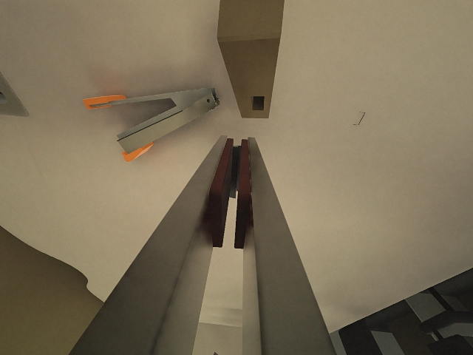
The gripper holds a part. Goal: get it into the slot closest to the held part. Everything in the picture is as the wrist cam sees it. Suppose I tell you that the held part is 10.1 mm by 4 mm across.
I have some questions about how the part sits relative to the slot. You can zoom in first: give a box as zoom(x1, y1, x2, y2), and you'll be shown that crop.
zoom(170, 60, 320, 210)
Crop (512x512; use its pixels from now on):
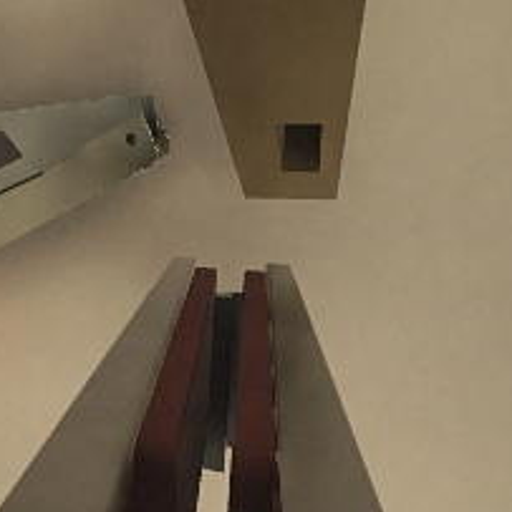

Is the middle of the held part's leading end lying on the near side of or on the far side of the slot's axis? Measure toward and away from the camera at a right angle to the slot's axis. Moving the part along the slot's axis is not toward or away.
far side

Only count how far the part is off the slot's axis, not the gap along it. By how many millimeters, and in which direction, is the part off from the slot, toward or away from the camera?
9.2 mm away from the camera

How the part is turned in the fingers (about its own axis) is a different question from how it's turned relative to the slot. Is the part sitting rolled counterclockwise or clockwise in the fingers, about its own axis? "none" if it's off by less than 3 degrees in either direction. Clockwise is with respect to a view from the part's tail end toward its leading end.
counterclockwise

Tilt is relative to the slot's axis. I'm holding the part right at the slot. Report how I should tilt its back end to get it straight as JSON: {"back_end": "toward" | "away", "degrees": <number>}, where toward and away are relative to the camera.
{"back_end": "toward", "degrees": 15.9}

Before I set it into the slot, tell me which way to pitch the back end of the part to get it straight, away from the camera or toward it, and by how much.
Toward the camera by 15.9°

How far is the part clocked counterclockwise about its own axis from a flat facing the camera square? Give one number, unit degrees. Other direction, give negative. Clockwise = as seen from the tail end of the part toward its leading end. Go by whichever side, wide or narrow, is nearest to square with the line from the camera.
18.0

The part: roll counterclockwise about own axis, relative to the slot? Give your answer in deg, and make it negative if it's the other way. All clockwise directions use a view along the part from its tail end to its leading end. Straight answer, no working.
8.1

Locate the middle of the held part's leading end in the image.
(233, 294)

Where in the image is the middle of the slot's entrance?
(299, 150)

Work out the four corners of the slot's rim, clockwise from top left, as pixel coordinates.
(275, 124), (322, 124), (319, 172), (280, 171)

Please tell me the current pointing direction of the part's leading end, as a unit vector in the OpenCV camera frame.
[0.06, -0.95, -0.29]

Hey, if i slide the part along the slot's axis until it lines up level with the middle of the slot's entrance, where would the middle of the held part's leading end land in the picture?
(243, 179)

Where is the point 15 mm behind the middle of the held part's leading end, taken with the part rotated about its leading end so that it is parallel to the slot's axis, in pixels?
(223, 397)
